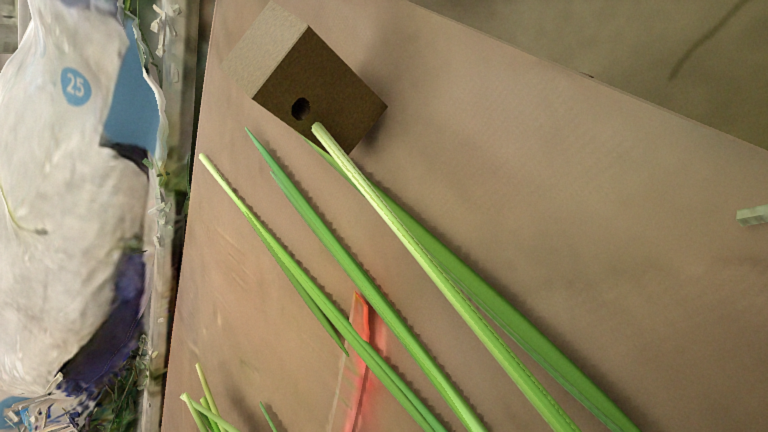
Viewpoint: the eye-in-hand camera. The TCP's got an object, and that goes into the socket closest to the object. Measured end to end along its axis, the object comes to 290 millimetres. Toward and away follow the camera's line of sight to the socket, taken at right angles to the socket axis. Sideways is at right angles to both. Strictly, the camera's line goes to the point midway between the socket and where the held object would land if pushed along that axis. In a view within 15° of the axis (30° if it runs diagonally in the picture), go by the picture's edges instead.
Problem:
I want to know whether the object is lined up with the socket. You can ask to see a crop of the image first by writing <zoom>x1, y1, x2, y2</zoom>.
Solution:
<zoom>250, 80, 360, 190</zoom>
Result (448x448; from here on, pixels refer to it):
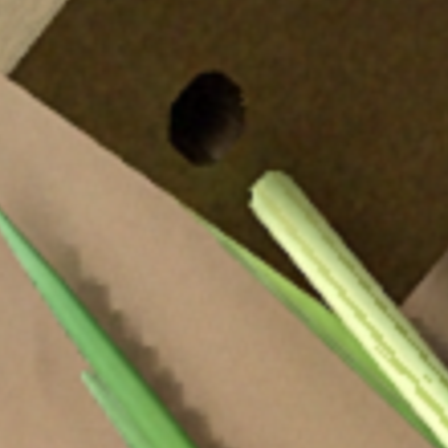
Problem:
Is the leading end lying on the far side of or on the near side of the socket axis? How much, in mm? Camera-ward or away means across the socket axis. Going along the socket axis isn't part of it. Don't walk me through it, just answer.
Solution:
9.1 mm to the far side
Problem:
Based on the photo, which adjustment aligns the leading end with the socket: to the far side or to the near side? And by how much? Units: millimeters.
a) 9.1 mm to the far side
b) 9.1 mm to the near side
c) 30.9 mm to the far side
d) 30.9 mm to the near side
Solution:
b
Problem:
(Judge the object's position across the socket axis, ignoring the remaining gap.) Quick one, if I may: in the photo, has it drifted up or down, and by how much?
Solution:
Down, 1.0 mm
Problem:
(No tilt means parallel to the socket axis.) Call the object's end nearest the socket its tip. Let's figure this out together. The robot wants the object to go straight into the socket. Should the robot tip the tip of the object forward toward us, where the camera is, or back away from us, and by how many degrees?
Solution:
Forward toward us, 3 degrees.
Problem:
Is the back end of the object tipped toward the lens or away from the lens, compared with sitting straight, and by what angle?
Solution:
Toward the lens, 3°
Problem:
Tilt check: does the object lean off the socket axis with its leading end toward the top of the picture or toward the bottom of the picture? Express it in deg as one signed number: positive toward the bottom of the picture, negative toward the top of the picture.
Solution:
-5
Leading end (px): [267, 189]
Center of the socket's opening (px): [207, 119]
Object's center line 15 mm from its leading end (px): [338, 276]
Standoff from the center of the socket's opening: 1.0 mm
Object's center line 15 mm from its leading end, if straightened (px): [354, 268]
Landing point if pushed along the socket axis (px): [262, 184]
